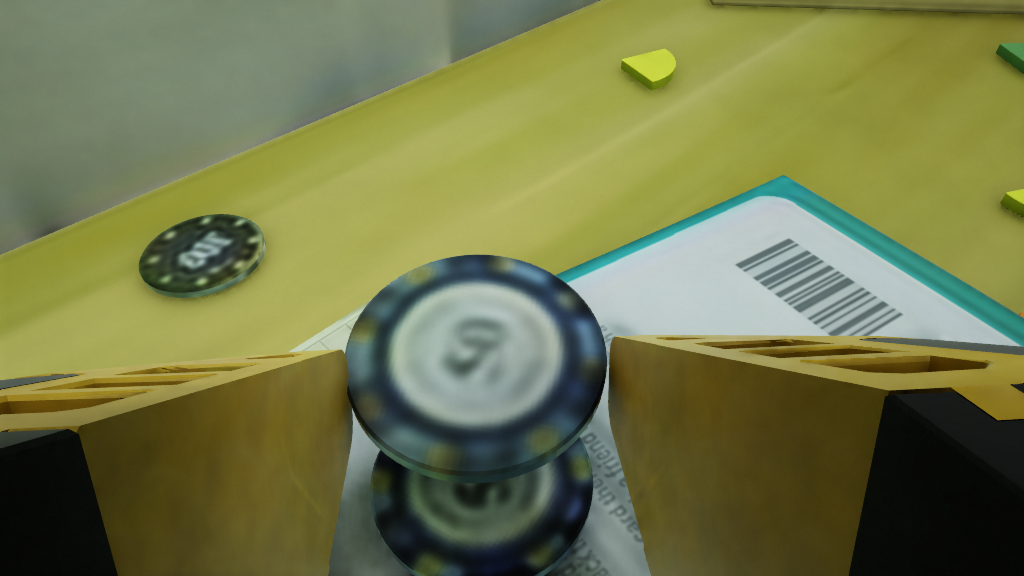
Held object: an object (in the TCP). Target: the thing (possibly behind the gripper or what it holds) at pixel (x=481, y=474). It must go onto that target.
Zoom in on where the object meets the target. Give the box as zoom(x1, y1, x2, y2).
zoom(280, 126, 730, 576)
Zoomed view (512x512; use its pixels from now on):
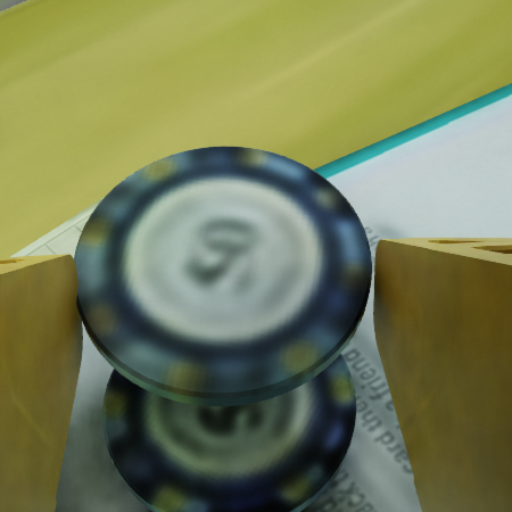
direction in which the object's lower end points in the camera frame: [-0.01, 0.63, 0.78]
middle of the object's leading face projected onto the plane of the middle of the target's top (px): [231, 373]
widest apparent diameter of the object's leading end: 293 px
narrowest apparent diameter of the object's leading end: 248 px

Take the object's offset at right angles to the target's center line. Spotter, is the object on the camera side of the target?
No

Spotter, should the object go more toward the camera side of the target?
Yes
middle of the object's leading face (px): [223, 268]

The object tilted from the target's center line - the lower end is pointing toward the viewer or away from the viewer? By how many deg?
7° away

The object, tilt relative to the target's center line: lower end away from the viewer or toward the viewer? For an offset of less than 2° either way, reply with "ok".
away
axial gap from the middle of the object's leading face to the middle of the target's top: 26.5 mm
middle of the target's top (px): [229, 396]
